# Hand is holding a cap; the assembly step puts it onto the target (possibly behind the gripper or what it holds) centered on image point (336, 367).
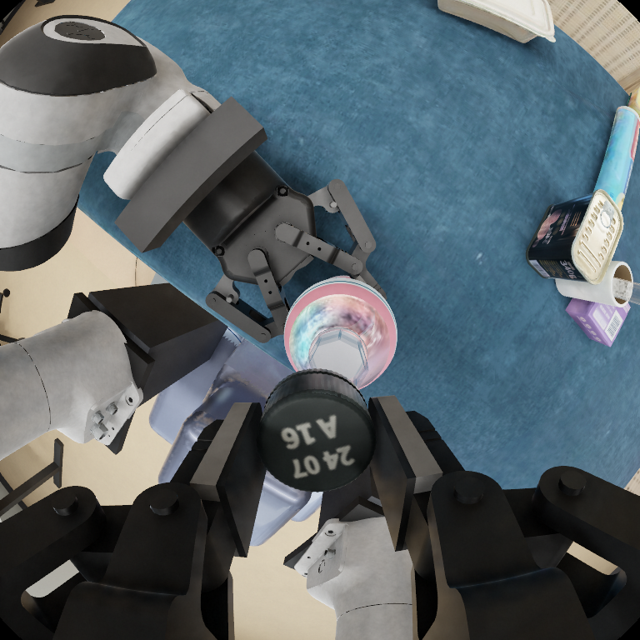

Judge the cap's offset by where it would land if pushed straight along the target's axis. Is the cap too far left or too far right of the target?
left

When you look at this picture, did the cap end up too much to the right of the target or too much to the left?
left

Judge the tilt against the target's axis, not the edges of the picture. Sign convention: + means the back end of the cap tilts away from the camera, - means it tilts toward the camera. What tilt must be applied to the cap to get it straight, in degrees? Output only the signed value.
+4

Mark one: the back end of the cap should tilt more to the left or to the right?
left

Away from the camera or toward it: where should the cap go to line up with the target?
Toward it
